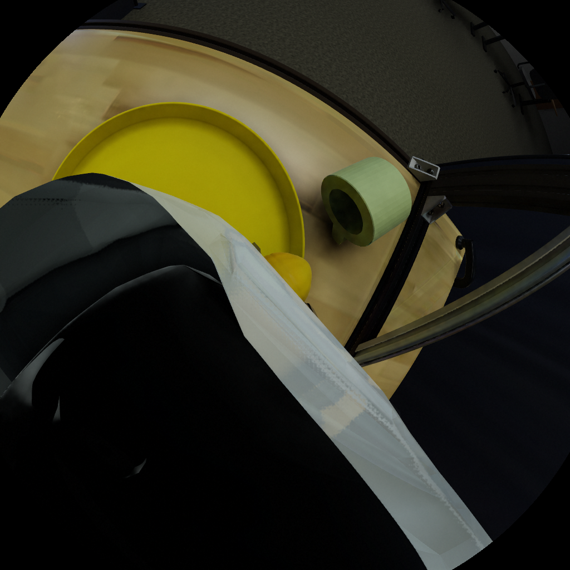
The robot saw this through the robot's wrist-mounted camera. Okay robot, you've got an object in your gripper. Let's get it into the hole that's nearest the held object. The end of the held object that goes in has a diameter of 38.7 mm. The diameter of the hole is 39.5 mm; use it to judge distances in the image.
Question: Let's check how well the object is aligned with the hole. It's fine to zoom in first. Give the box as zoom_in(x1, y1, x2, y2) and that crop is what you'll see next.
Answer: zoom_in(240, 150, 450, 360)
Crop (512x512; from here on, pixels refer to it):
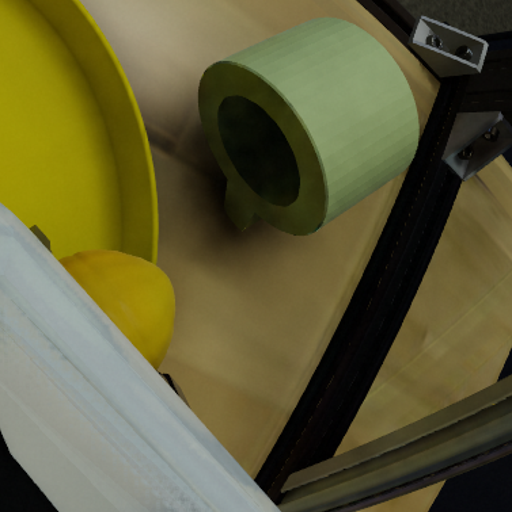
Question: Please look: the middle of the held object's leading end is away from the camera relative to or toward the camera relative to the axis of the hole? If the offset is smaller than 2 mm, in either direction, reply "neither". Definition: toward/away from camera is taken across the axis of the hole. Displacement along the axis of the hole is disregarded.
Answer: toward
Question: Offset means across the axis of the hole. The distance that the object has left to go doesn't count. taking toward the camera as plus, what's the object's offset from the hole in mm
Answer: +17.7 mm
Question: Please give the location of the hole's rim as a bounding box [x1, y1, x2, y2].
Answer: [217, 95, 299, 206]
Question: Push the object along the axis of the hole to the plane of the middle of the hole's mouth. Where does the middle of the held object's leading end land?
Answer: (311, 186)
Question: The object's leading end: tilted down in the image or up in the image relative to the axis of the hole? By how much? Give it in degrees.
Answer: 1° up
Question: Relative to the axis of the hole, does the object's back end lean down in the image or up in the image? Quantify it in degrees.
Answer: 1° down
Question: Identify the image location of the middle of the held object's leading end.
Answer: (166, 278)
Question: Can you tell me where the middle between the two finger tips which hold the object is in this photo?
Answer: (60, 346)
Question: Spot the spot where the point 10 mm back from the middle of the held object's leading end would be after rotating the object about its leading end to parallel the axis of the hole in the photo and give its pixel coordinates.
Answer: (134, 298)
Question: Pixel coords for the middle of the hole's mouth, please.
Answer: (256, 152)
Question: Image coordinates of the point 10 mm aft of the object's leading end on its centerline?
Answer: (134, 299)
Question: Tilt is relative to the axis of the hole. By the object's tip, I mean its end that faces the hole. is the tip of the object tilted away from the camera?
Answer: yes
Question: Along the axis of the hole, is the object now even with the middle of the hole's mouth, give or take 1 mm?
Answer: no
